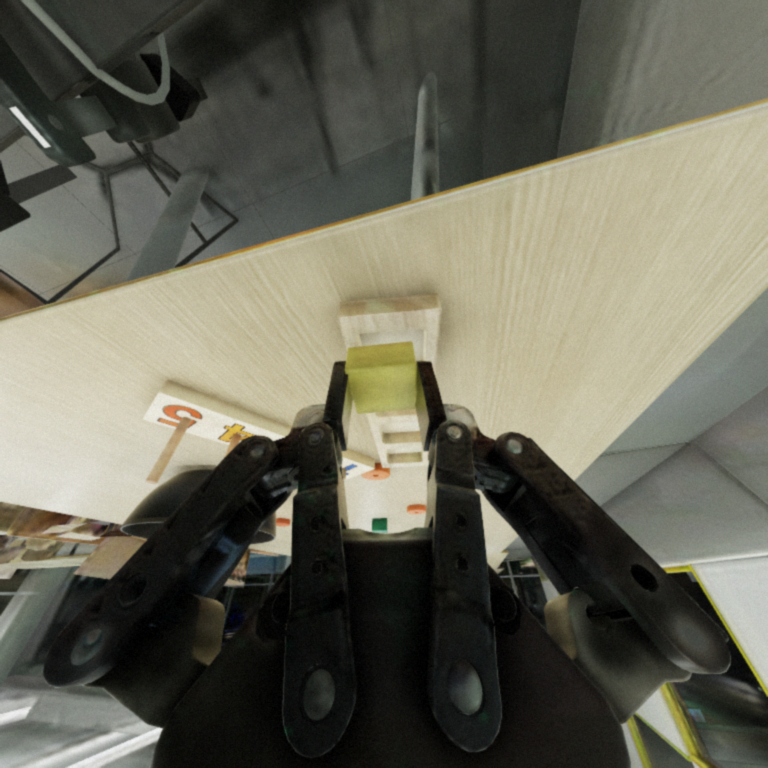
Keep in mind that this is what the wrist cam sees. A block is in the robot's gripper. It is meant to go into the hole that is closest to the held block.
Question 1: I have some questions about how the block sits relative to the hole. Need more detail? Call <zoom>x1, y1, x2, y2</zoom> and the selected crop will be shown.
<zoom>250, 200, 470, 420</zoom>
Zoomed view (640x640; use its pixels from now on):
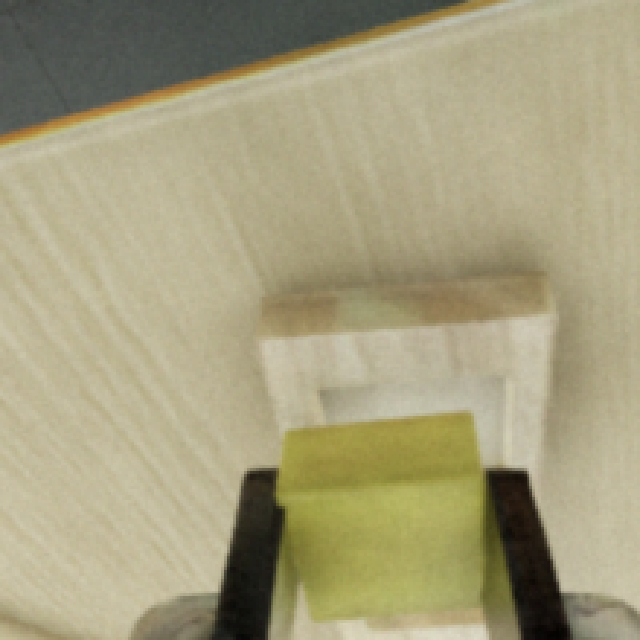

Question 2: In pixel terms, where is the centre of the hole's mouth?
[416, 453]

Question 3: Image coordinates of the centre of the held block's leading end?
[388, 487]

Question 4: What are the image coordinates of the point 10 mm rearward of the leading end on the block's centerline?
[388, 526]

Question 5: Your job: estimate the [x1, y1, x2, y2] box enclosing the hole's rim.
[305, 372, 515, 518]

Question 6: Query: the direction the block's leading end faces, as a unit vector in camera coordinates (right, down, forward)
[-0.02, -0.71, 0.71]

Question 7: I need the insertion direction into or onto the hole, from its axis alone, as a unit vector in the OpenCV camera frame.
[-0.02, -0.78, 0.62]

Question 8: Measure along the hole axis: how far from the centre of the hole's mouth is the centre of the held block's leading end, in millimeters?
21.8 mm

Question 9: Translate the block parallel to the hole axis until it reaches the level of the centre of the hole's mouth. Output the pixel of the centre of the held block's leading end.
[386, 403]

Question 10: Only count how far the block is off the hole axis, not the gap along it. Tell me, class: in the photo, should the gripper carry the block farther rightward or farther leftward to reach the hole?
It should carry it farther rightward.

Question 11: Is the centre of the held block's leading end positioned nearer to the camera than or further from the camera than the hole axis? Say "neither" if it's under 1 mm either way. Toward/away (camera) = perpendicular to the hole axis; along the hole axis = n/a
nearer

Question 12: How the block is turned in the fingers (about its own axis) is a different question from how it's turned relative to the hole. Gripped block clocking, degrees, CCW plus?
+7°

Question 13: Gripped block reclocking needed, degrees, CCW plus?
-7°

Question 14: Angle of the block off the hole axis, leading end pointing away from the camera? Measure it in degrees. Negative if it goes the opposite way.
7

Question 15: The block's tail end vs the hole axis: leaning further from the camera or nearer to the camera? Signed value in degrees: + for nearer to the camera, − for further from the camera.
7

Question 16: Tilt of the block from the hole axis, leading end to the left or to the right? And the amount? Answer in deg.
0°

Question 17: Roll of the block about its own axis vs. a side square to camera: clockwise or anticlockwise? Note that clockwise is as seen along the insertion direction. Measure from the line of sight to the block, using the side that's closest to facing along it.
anticlockwise

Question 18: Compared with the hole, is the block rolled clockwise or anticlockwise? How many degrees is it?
1° anticlockwise

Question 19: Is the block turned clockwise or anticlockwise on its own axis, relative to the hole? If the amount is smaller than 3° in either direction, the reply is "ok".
ok
